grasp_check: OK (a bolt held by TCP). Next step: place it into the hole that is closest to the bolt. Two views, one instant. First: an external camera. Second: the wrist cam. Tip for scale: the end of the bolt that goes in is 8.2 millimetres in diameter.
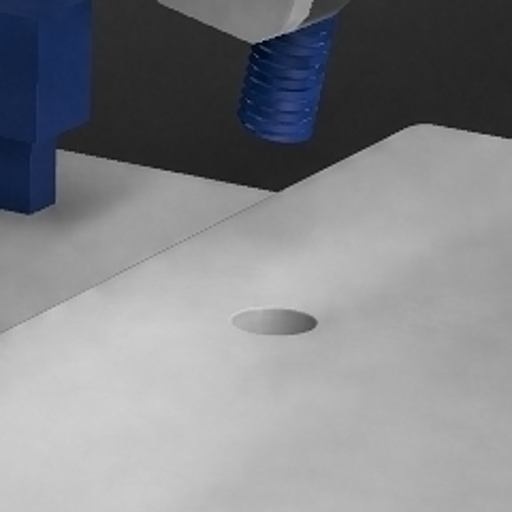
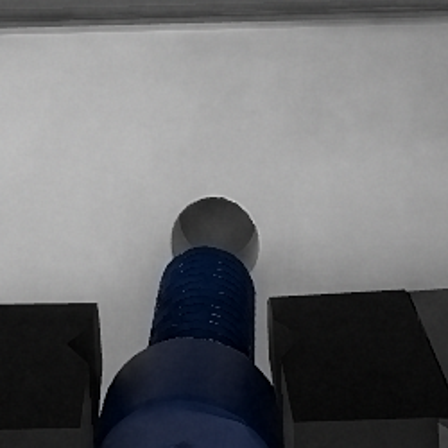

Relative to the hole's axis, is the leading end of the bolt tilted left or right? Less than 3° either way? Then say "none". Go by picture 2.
none
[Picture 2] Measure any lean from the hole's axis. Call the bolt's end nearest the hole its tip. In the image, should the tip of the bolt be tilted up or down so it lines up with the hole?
down
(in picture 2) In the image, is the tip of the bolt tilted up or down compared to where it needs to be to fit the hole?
up
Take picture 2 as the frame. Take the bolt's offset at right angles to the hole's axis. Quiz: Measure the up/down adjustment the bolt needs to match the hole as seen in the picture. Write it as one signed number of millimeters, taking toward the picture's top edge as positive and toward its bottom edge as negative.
-0.6 mm
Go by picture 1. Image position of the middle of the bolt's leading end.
[273, 125]
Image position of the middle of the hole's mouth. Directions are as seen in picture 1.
[274, 320]
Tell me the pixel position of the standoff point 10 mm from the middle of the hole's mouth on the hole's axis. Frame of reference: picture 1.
[276, 231]
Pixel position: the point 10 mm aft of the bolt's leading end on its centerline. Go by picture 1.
[292, 39]
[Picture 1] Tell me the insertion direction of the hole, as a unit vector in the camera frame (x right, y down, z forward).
[-0.02, 0.95, 0.32]
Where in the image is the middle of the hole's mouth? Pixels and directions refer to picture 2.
[215, 242]
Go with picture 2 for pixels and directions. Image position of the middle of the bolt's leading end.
[207, 290]
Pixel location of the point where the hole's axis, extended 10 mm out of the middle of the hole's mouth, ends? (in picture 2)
[212, 265]
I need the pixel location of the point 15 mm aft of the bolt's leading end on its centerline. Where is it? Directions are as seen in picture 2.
[197, 386]
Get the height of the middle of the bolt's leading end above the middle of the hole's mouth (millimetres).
21.7
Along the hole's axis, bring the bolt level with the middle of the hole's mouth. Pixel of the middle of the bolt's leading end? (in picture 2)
[212, 236]
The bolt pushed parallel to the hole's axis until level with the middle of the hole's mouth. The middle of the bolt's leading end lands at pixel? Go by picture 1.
[267, 320]
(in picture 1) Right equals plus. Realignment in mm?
0.7 mm
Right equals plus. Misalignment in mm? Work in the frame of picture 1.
-0.7 mm
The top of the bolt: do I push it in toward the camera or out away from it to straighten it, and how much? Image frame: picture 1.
Out away from the camera, 7 degrees
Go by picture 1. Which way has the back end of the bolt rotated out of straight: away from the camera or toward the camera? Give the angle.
Toward the camera, 7°
